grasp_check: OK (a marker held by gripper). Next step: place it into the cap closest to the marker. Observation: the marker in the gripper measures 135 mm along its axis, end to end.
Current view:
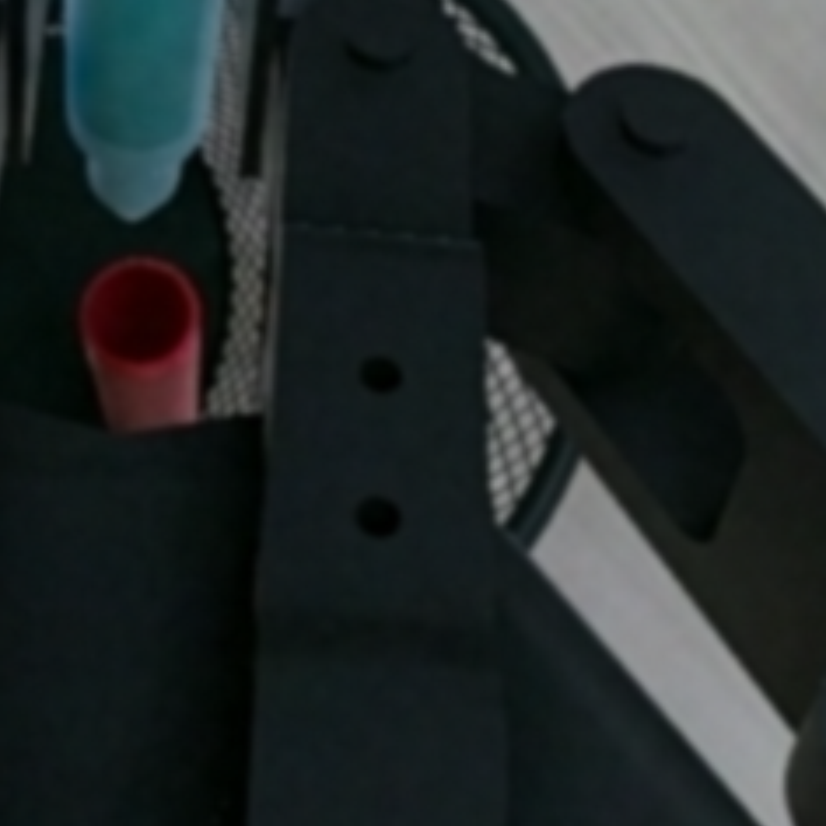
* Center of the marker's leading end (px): [131, 209]
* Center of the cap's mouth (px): [139, 314]
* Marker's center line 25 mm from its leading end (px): [135, 141]
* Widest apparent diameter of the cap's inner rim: 100 px
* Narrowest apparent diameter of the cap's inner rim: 94 px
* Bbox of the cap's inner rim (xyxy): [90, 267, 189, 362]
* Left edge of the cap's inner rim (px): [89, 320]
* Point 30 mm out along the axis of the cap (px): [129, 230]
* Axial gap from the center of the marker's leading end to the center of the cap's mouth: 31.1 mm
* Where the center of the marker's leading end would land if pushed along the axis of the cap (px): [141, 297]
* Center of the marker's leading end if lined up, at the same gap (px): [128, 227]

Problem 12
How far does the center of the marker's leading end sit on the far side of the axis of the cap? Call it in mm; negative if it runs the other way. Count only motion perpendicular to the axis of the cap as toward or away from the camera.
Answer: 2.4

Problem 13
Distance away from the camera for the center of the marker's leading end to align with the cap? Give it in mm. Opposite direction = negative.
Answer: -2.4

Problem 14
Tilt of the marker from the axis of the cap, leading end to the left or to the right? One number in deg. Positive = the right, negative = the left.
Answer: -3

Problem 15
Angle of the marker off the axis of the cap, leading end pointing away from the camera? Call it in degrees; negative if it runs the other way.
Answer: 5

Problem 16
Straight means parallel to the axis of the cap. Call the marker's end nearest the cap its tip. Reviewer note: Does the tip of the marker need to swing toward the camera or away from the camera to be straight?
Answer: The tip needs to swing 5° toward the camera.
